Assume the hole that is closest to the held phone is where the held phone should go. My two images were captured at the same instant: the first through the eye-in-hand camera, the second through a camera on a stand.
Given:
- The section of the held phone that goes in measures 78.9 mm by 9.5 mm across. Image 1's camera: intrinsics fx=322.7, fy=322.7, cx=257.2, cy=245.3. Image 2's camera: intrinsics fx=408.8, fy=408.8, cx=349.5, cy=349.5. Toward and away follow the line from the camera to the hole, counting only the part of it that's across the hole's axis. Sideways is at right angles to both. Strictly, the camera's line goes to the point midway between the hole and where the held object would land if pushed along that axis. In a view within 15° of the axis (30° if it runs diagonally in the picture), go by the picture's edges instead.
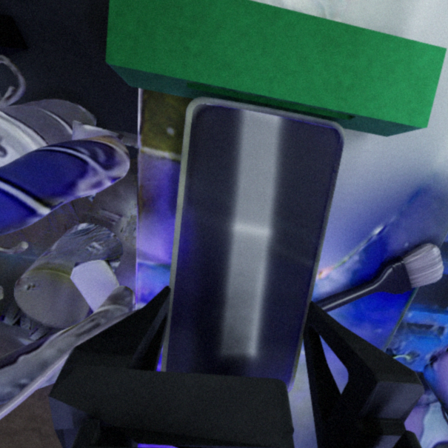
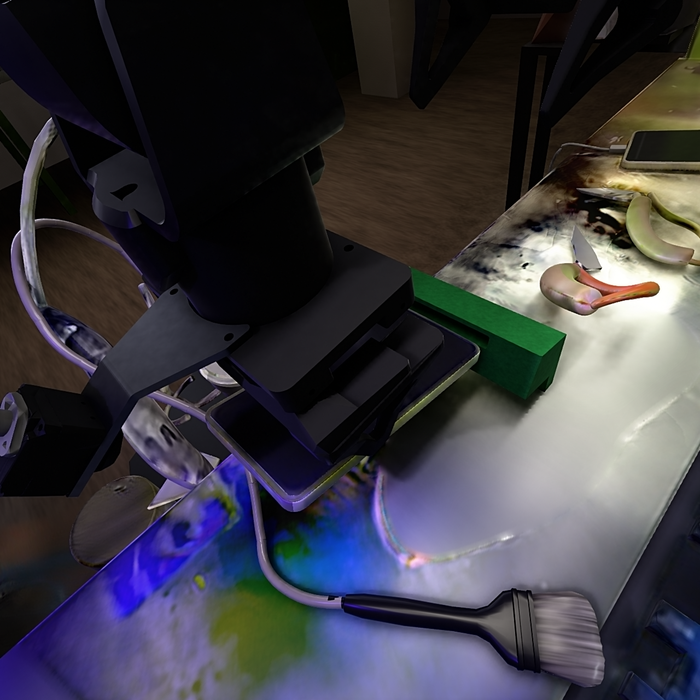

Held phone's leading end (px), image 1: (270, 109)
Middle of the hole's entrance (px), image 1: (272, 102)
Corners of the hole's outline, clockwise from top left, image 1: (185, 81), (356, 116), (348, 120), (187, 87)
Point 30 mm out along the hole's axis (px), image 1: (262, 167)
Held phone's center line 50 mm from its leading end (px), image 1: (254, 210)
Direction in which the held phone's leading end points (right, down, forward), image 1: [0.16, -0.96, -0.24]
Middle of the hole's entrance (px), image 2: (438, 318)
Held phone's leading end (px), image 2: (435, 327)
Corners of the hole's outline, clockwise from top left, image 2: (396, 291), (489, 336), (486, 349), (395, 303)
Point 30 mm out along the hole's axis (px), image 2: (411, 334)
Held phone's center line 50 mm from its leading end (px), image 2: (389, 359)
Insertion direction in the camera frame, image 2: [0.72, -0.40, 0.57]
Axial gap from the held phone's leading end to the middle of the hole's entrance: 1.9 mm
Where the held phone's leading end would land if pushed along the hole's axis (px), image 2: (437, 326)
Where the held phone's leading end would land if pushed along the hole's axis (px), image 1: (271, 105)
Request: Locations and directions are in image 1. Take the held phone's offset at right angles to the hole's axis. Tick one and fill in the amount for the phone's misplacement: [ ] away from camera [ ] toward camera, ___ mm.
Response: Away from camera, 6.3 mm
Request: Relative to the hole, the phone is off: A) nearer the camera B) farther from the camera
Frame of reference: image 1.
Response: B
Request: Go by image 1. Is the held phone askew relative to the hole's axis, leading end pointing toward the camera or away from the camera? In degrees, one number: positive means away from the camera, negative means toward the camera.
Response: -3
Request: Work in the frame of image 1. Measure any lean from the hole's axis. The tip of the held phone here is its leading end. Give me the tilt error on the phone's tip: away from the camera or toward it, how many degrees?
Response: Toward the camera, 3°
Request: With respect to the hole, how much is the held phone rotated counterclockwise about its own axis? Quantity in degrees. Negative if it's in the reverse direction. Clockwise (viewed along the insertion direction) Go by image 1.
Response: -1
